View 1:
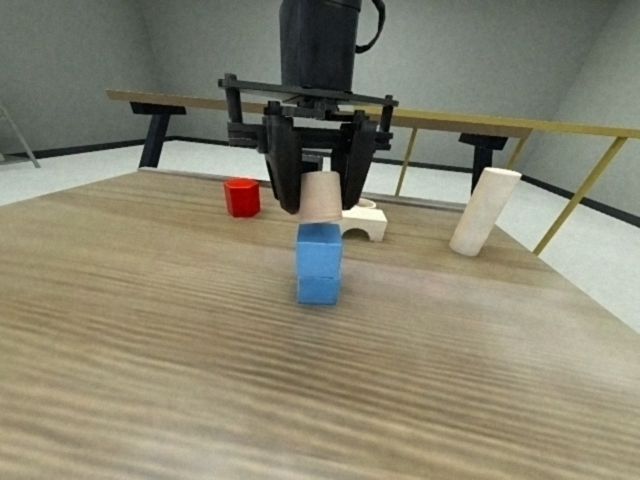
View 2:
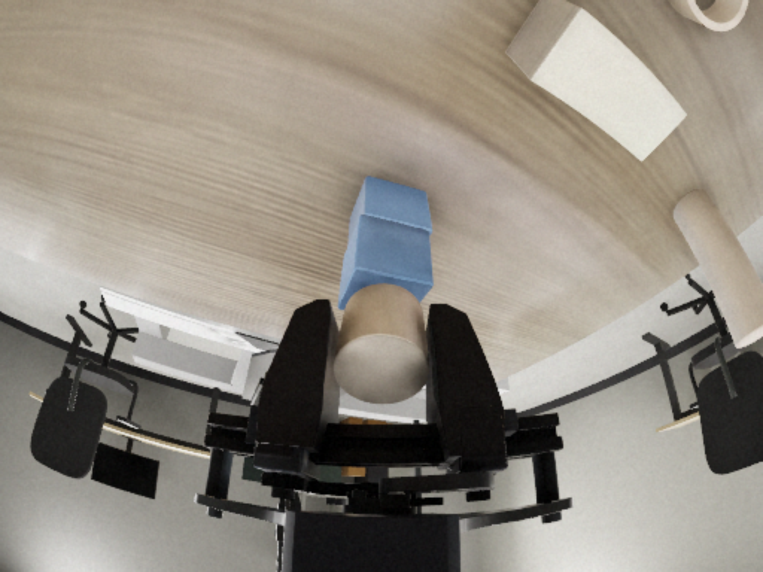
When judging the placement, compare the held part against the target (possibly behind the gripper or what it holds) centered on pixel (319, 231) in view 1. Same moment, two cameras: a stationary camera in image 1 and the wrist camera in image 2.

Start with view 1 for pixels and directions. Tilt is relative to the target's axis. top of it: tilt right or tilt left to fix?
right
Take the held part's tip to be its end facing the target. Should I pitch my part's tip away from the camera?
Yes.
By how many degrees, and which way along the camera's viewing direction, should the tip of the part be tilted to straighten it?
25° away from the camera
